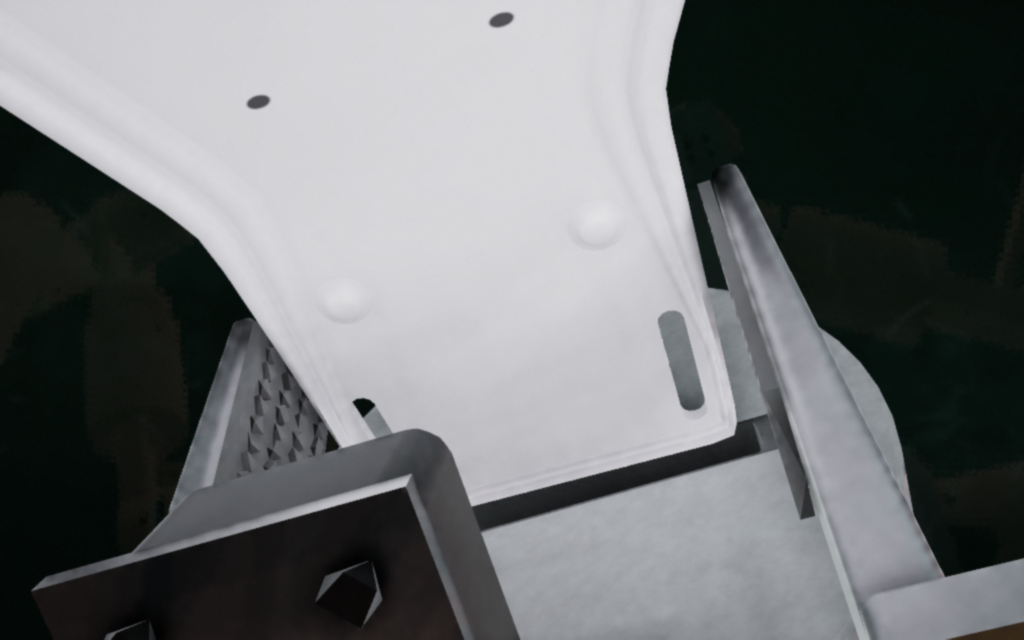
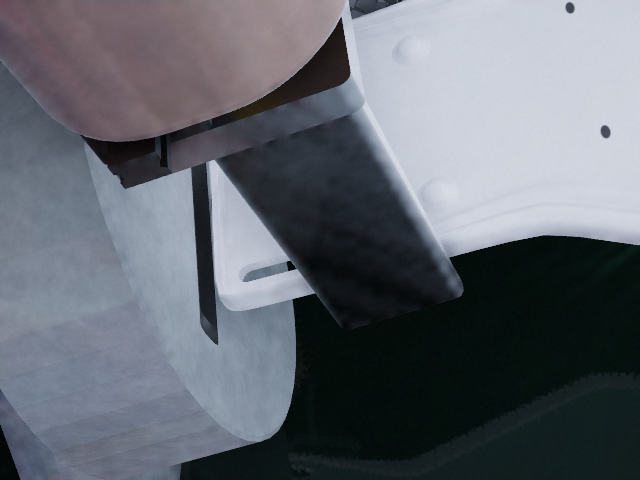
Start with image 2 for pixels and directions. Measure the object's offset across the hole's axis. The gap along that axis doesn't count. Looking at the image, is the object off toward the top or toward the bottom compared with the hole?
It's off toward the bottom of the image.

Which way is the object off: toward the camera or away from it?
Away from the camera, 2.3 mm.
